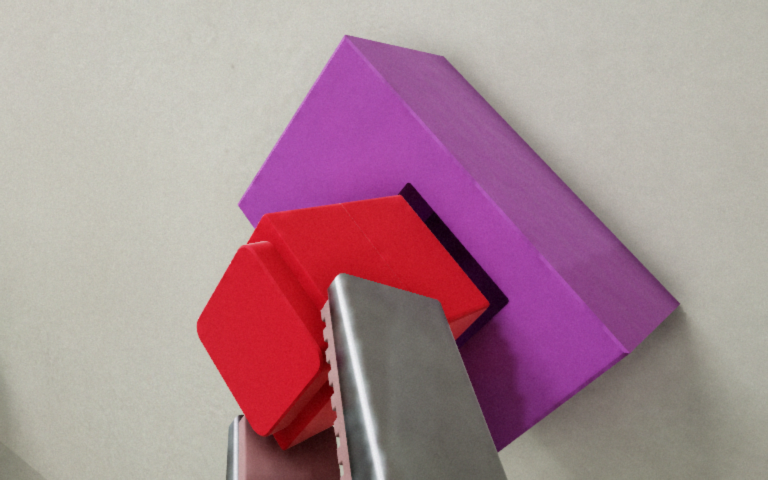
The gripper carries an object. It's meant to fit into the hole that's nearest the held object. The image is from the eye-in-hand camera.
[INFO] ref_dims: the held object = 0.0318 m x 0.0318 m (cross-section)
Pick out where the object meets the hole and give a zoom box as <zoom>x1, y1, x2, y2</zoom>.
<zoom>200, 0, 650, 450</zoom>
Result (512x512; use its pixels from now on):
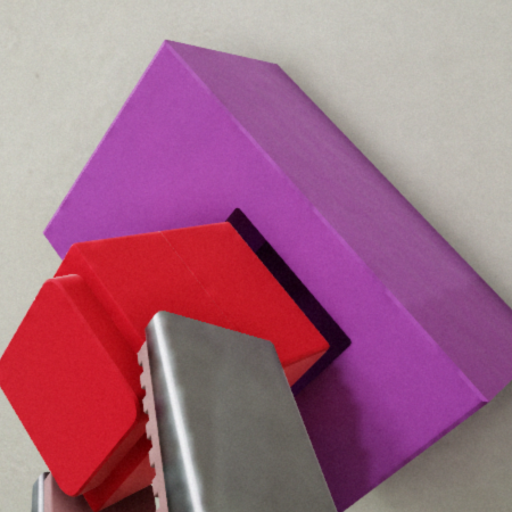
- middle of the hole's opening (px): [239, 328]
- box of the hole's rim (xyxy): [147, 205, 353, 445]
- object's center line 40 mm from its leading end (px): [75, 384]
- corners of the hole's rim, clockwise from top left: [237, 205], [353, 342], [242, 445], [147, 316]
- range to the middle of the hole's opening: 14.5 cm
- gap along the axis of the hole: 2.9 mm
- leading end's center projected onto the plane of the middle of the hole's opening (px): [241, 329]
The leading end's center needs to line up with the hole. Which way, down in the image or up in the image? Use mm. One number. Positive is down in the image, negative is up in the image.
-0.3
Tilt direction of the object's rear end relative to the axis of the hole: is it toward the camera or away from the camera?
away
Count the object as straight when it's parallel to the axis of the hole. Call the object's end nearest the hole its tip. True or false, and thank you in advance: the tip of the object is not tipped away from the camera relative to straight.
True
